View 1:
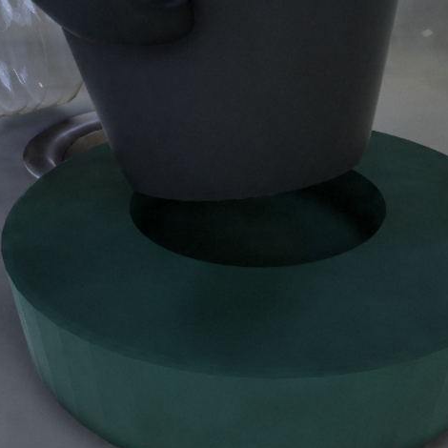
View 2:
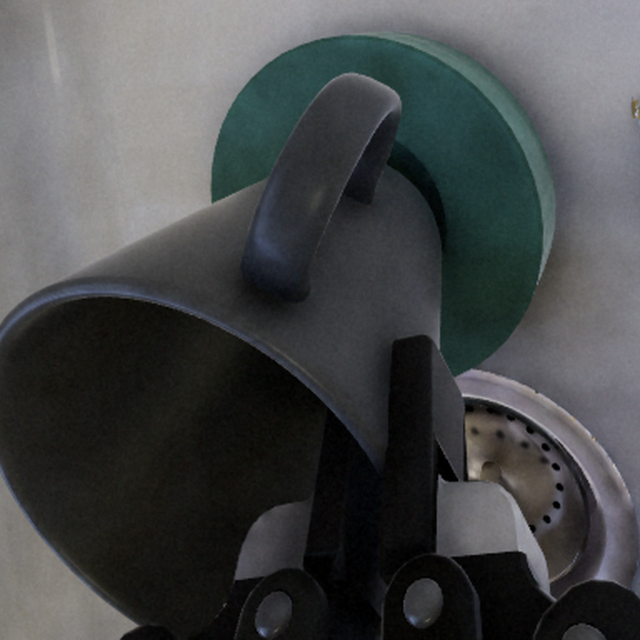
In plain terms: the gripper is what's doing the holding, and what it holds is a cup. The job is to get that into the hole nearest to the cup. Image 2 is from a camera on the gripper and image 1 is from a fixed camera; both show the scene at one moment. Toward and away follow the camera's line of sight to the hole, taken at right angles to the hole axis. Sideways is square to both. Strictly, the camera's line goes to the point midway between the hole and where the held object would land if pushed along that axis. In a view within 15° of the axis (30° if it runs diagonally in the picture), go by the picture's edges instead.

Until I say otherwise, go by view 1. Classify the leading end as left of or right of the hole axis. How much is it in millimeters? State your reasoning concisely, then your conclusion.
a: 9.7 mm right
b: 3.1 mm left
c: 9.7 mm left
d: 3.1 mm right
Leading end at (242, 166), hole at (254, 197)
Gap along the axis ≈ 7.5 mm
Pushed straight in, it lands at (242, 193)
Its miss has a component of 12.4 px left
Scale that way ≈ 3.97 px/mm
Offset = 12.4 / 3.97 = 3.1 mm
Answer: b

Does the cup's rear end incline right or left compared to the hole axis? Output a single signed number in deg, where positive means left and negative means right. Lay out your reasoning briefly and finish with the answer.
Leading end at (242, 166)
30 mm back along its center line: (230, 34)
If it were straight, that would be at (244, 35)
The difference has a component of 15.2 px left
At about 4.59 px/mm, that's 15.2 / 4.59 = 3.3 mm
Its rear end leans asin(3.3 / 30) = 6° that way, so its leading end points right
Answer: 6

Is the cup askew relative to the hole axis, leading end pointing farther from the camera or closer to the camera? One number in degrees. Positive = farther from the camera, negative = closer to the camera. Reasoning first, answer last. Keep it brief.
If it were straight, the cup would be seen about 67° from end-on
It's seen about 76° from end-on
Its rear end leans 76 - 67 = 9° farther from the camera, so its leading end points closer to the camera
Answer: -9

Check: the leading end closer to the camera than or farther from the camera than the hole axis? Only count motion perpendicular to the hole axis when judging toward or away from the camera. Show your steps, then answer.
View 1: leading end at (242, 166), hole at (254, 197)
View 2: leading end at (355, 232), hole at (357, 217)
Let g be the gap along the axis, d the offset away from view 1's camera, and s the offset to the right in view 1
s ≈ -3.1 mm
In view 1 it looks 7.5 mm out along the axis: 0.89 g + 0.45 d + 0.01 s = 7.5
In view 2 it looks 3.5 mm across the axis (down is positive): 0.7 d - 0.71 s = 3.5
Solving: g = 7.5 mm, d = 1.9 mm
Answer: Farther

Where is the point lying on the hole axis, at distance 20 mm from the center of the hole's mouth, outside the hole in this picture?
(257, 118)

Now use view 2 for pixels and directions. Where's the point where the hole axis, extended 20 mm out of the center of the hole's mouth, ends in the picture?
(329, 238)

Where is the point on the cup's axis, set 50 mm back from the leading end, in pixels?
(290, 329)

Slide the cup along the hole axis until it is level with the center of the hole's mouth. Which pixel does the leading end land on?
(365, 225)

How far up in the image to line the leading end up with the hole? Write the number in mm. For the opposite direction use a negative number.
3.6

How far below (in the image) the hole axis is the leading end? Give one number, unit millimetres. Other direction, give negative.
3.6
